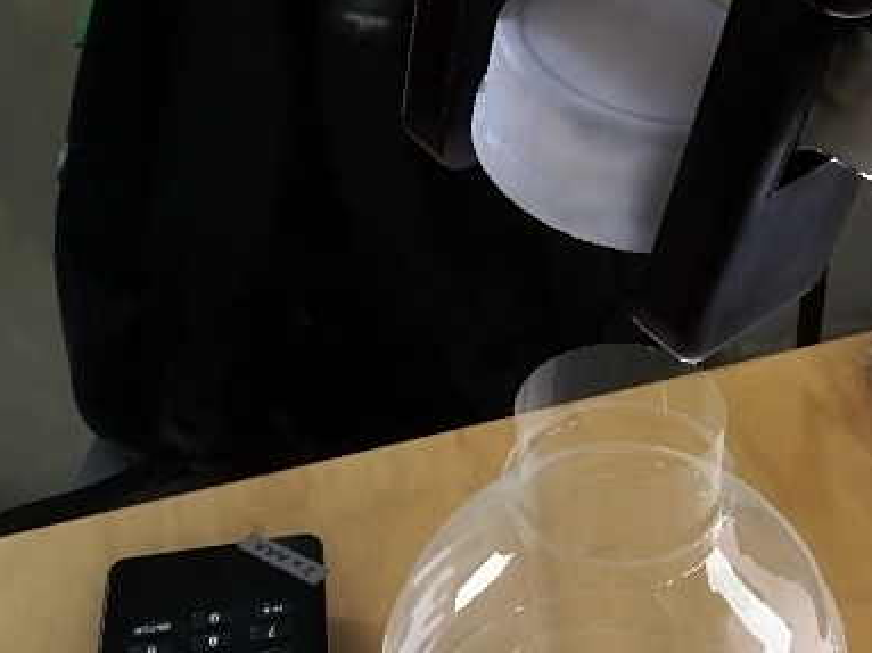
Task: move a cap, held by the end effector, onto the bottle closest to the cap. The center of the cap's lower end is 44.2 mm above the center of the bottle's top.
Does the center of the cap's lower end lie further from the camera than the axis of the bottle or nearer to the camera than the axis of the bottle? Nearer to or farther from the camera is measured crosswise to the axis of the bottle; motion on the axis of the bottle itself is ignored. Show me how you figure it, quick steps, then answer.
Leading end at [621, 154], bottle at [620, 471]
Gap along the axis ≈ 44.2 mm
Pushed straight on, it lands at [619, 492]
Its miss has a component of 20.4 px nearer to the camera
Scale that way ≈ 6.01 px/mm
Offset = 20.4 / 6.01 = 3.4 mm
So: nearer
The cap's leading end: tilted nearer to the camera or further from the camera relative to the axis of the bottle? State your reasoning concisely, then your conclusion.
If it were straight, the cap would be seen about 60° from end-on
It's seen about 55° from end-on
Its upper end leans 60 - 55 = 5° nearer to the camera, so its leading end points further from the camera
So: further
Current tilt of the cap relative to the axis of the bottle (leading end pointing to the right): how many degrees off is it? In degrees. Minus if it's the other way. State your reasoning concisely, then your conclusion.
Leading end at [621, 154]
10 mm back along its center line: [646, 64]
If it were straight, that would be at [622, 55]
The difference has a component of 23.8 px to the right
At about 11.23 px/mm, that's 23.8 / 11.23 = 2.1 mm
Its upper end leans asin(2.1 / 10) = 12° that way, so its leading end points to the left
So: -12
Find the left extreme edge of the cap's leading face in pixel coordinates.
[471, 125]
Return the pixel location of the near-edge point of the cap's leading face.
[617, 251]
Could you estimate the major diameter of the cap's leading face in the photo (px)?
302
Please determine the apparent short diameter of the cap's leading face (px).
176
